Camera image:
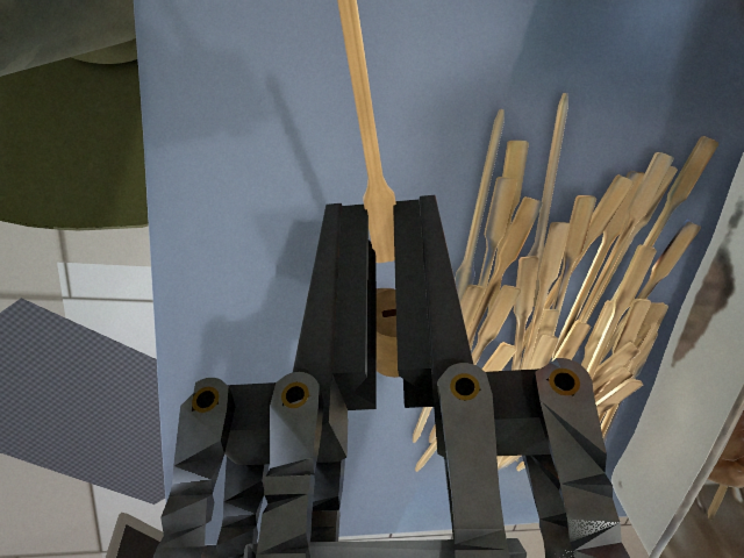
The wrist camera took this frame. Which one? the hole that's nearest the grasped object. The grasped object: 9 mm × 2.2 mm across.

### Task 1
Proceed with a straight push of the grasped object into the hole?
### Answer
No. Swing the grasped object's back end 6° right and 4° away from the camera, pivoting on its leading end. Twist it 4° counterclockwise, as seen from its back end. Move the grasped object 2.4 mm right. Then guide it straight in.
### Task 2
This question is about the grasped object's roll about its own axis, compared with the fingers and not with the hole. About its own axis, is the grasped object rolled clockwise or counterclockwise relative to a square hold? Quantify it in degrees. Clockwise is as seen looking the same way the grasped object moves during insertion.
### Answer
counterclockwise, 6°
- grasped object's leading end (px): (388,258)
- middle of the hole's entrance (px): (395,312)
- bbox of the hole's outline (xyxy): [381, 306, 409, 317]
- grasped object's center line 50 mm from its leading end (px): (368,133)
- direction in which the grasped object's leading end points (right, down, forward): [0.13, 0.59, 0.80]
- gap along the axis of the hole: 29.3 mm
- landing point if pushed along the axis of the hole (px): (388,312)
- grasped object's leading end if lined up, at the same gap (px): (396,258)
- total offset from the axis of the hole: 2.5 mm
